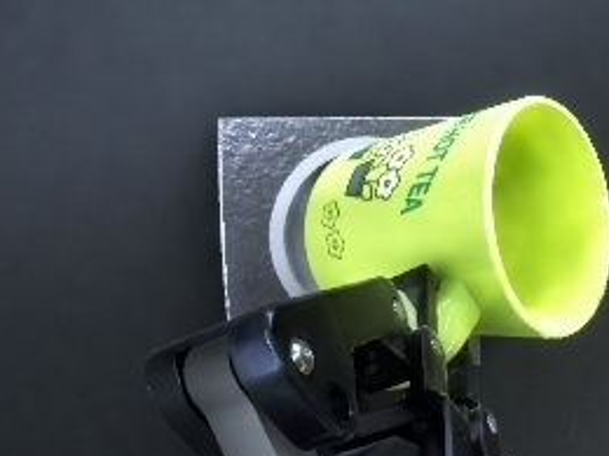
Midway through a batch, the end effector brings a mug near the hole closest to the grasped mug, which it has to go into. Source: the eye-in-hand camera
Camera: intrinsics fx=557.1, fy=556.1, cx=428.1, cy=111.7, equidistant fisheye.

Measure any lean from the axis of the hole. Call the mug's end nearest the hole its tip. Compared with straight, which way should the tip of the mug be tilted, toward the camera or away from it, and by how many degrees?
Away from the camera, 23°
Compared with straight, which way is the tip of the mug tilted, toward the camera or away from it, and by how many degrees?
Toward the camera, 23°
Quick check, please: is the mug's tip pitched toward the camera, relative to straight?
Yes
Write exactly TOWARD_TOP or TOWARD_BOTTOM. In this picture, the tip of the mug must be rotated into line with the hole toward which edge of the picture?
TOWARD_TOP
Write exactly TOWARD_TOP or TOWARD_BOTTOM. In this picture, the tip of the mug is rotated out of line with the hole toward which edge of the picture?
TOWARD_BOTTOM
